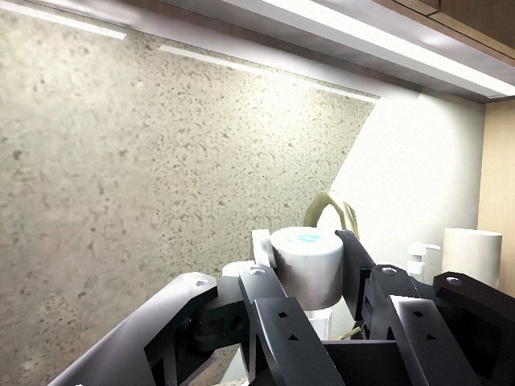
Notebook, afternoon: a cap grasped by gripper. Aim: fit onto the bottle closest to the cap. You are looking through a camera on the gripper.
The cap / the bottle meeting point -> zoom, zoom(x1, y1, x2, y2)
zoom(260, 200, 390, 330)
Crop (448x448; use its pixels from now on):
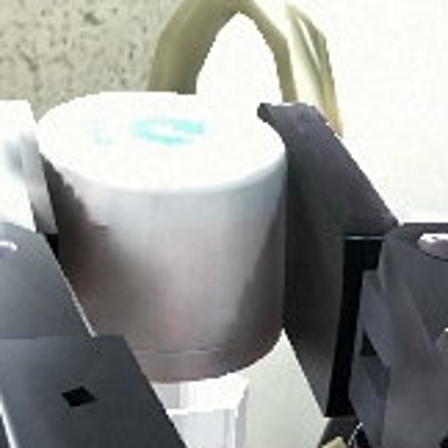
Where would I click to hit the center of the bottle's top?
(140, 377)
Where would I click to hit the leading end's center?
(148, 310)
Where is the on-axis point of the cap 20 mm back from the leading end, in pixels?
(158, 159)
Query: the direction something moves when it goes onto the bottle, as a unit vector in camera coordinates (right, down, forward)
[-0.06, 1.00, 0.01]
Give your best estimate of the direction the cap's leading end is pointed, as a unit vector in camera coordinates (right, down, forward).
[-0.03, 0.96, 0.27]
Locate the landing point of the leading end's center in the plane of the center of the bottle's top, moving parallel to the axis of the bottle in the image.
(143, 379)
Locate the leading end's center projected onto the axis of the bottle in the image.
(145, 308)
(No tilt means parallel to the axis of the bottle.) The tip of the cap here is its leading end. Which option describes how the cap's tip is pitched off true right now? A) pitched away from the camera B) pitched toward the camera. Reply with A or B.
A
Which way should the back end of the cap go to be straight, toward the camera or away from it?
Away from the camera, by 15°.
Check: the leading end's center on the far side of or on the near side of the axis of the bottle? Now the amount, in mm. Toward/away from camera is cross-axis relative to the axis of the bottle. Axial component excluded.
Near side, 1 mm
